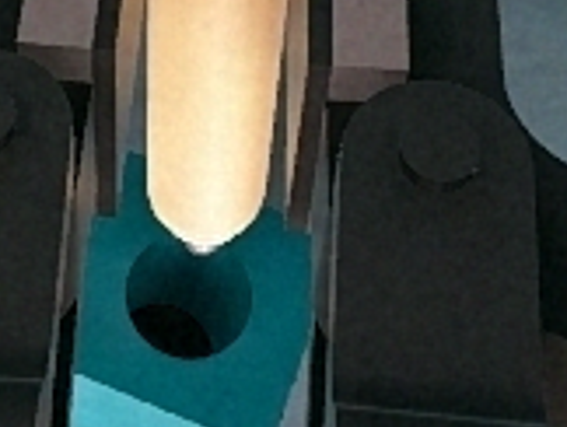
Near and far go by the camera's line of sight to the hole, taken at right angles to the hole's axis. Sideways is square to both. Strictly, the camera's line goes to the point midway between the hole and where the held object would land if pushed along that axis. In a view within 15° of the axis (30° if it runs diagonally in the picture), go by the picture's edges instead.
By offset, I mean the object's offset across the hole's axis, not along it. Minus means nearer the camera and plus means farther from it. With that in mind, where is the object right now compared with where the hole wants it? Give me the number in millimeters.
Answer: +5.6 mm

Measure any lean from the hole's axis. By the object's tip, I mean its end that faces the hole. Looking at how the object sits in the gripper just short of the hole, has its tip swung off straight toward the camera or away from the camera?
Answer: Its tip has swung 10° toward the camera.

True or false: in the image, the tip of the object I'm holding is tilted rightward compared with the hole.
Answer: True

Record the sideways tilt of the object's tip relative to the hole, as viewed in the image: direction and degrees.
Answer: Right, 10°

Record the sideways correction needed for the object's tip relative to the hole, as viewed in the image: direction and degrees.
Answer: Left, 10°
